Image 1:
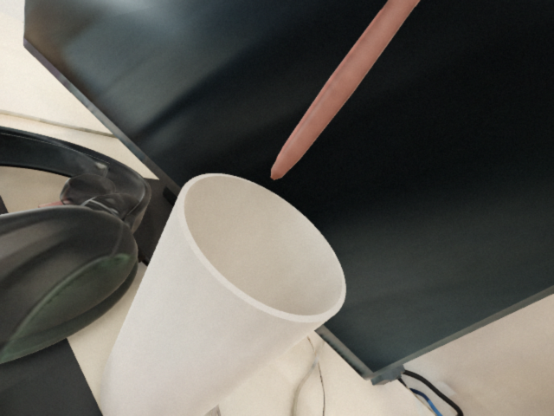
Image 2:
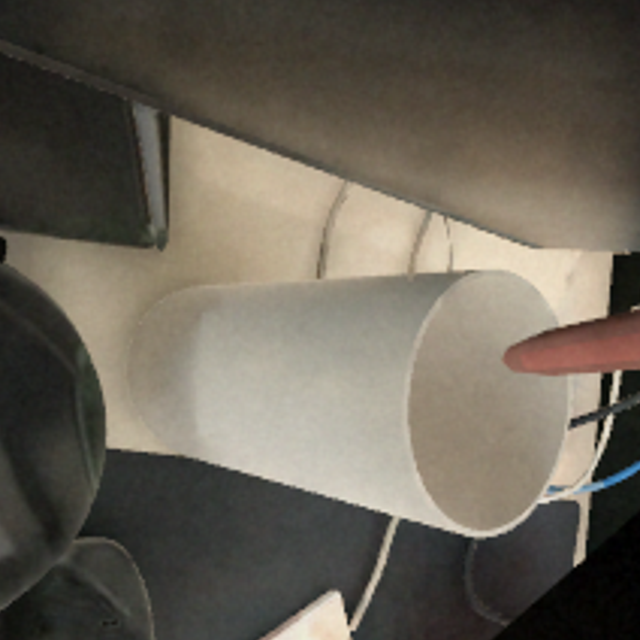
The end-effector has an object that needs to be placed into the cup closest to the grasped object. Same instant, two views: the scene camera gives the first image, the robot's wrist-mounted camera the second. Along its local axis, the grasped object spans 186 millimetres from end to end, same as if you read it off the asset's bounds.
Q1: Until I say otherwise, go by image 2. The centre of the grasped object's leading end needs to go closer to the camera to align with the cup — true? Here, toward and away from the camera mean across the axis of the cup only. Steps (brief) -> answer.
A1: Image 2: leading end at (504, 360), cup at (498, 404)
Image 1: leading end at (272, 178), cup at (271, 228)
Let g be the gap along the axis, d the offset away from image 2's camera, and s the offset downward in image 2
s ≈ -11.8 mm
In image 2 it looks 0.4 mm out along the axis: 0.78 g + 0.62 d + 0.02 s = 0.4
In image 1 it looks -13.3 mm across the axis (right is positive): 0.99 d - 0.14 s = -13.3
Solving: g = 12.8 mm, d = -15.1 mm
=> No
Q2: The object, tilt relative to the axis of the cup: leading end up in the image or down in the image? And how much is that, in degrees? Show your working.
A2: Leading end at (504, 360)
30 mm back along its center line: (605, 344)
If it were straight, that would be at (605, 365)
The difference has a component of 21.4 px up in the image
At about 4.34 px/mm, that's 21.4 / 4.34 = 4.9 mm
Its tail end leans asin(4.9 / 30) = 9° that way, so its leading end points down in the image
=> Down, 9°
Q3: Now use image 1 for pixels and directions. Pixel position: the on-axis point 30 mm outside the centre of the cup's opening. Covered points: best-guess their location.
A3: (317, 167)
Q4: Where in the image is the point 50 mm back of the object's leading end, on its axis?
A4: (347, 76)
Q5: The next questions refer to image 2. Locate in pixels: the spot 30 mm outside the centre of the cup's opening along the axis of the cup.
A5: (588, 413)
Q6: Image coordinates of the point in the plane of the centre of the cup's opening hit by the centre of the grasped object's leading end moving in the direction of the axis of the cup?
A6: (465, 357)
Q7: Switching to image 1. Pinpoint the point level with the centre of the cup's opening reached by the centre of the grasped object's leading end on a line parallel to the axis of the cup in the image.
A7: (258, 200)
